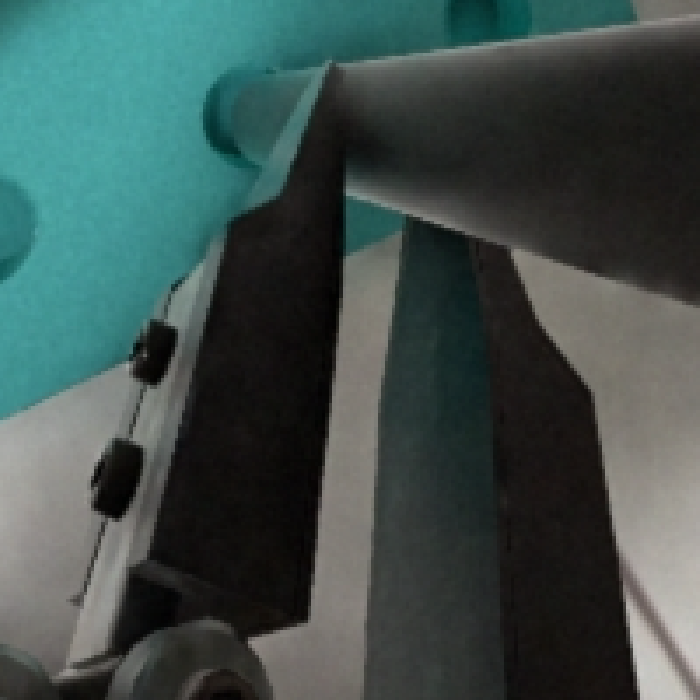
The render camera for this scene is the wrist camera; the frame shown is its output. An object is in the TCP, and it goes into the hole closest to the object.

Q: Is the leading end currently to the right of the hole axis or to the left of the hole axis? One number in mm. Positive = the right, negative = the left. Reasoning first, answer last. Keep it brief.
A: Leading end at (275, 120), hole at (254, 115)
Gap along the axis ≈ 5.3 mm
Pushed straight in, it lands at (268, 116)
Its miss has a component of 14.3 px to the right
Scale that way ≈ 4.6 px/mm
Offset = 14.3 / 4.6 = 3.1 mm
Answer: +3.1
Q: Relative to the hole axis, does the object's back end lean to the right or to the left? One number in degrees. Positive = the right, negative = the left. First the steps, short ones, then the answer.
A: Leading end at (275, 120)
50 mm back along its center line: (367, 128)
If it were straight, that would be at (362, 175)
The difference has a component of 6.8 px to the right
At about 6.69 px/mm, that's 6.8 / 6.69 = 1.0 mm
Its back end leans asin(1.0 / 50) = 1° that way, so its leading end points to the left
Answer: +1
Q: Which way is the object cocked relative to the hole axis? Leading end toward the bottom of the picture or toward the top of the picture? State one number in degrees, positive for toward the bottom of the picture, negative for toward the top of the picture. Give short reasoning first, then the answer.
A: Leading end at (275, 120)
50 mm back along its center line: (367, 128)
If it were straight, that would be at (362, 175)
The difference has a component of 46.8 px toward the top of the picture
At about 7.24 px/mm, that's 46.8 / 7.24 = 6.5 mm
Its back end leans asin(6.5 / 50) = 7° that way, so its leading end points toward the bottom of the picture
Answer: +7
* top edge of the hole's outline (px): (254, 61)
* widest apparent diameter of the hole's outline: 109 px
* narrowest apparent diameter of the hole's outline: 103 px
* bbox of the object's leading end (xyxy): [230, 73, 318, 168]
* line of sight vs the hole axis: 15°
